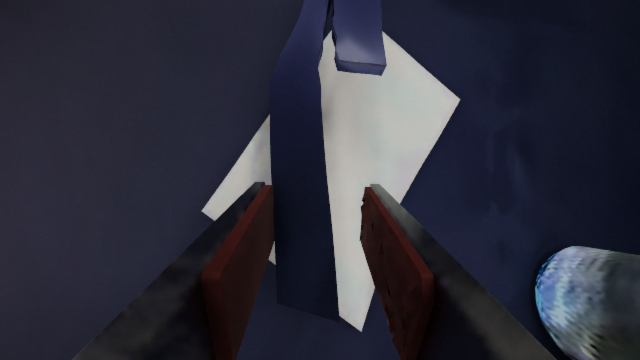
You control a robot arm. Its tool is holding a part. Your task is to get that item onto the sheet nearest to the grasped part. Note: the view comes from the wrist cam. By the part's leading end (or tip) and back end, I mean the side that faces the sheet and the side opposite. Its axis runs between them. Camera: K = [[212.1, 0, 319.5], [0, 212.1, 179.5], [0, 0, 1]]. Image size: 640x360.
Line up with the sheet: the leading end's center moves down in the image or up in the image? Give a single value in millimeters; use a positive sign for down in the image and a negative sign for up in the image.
7.3

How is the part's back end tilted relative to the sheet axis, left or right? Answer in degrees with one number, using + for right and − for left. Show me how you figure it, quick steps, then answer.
Leading end at (321, 111)
10 mm back along its center line: (321, 99)
If it were straight, that would be at (327, 100)
The difference has a component of 6.1 px left
At about 2.74 px/mm, that's 6.1 / 2.74 = 2.2 mm
Its back end leans asin(2.2 / 10) = 13° that way, so its leading end points right
=> -13
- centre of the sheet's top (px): (354, 153)
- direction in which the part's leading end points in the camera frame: [0.00, 0.11, 0.99]
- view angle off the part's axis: 24°
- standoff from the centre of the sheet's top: 37.1 mm
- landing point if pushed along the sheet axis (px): (306, 138)
